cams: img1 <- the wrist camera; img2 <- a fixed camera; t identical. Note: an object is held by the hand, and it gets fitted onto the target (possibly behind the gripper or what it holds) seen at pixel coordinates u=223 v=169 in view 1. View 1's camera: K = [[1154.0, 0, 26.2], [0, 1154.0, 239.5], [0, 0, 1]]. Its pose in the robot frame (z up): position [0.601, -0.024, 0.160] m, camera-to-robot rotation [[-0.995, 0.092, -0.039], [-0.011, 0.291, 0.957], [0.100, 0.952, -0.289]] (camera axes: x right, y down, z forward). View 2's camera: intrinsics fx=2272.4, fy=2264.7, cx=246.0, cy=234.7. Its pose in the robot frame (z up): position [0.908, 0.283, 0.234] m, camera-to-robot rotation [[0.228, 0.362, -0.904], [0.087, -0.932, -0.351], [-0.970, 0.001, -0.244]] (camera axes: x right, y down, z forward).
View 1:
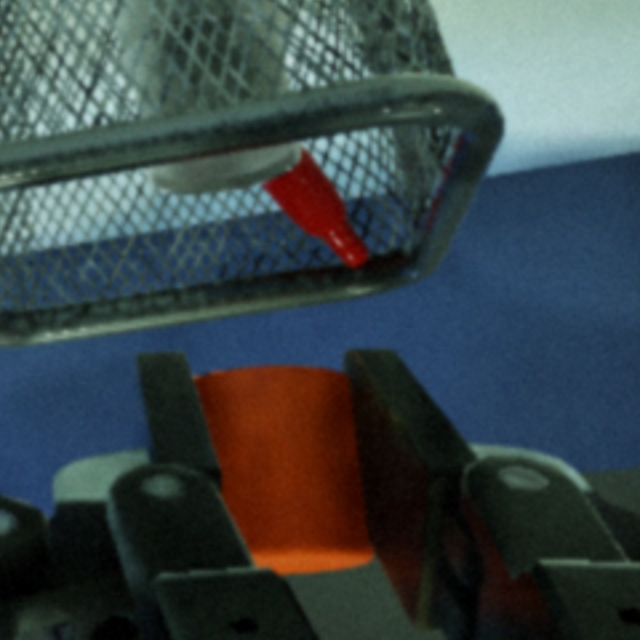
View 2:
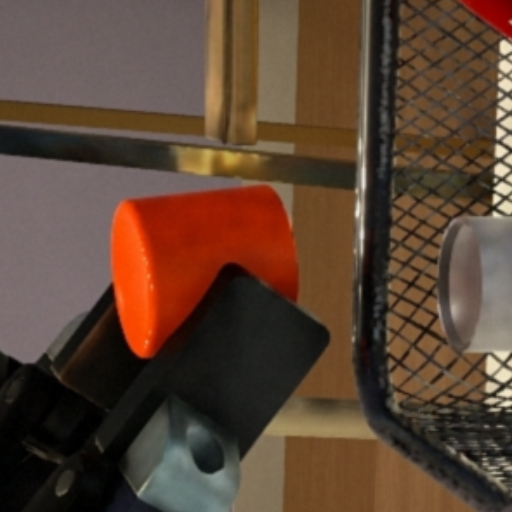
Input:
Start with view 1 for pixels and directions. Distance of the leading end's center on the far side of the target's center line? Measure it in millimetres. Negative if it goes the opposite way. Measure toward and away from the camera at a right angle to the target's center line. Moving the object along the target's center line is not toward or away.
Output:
4
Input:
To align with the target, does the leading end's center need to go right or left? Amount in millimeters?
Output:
0 mm
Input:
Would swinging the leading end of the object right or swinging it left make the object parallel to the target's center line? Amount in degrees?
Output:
Left, 3 deg
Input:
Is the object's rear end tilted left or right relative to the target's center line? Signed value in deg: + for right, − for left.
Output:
-3
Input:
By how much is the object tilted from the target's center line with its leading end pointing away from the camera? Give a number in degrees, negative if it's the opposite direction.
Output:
5
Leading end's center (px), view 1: (258, 389)
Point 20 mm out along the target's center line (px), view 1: (243, 296)
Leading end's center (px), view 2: (273, 263)
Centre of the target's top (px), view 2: (458, 284)
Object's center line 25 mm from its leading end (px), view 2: (130, 279)
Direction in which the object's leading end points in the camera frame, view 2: [0.95, -0.10, 0.28]
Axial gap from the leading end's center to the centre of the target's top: 33 mm
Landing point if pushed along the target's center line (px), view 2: (459, 262)
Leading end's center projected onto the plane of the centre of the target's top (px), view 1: (224, 177)
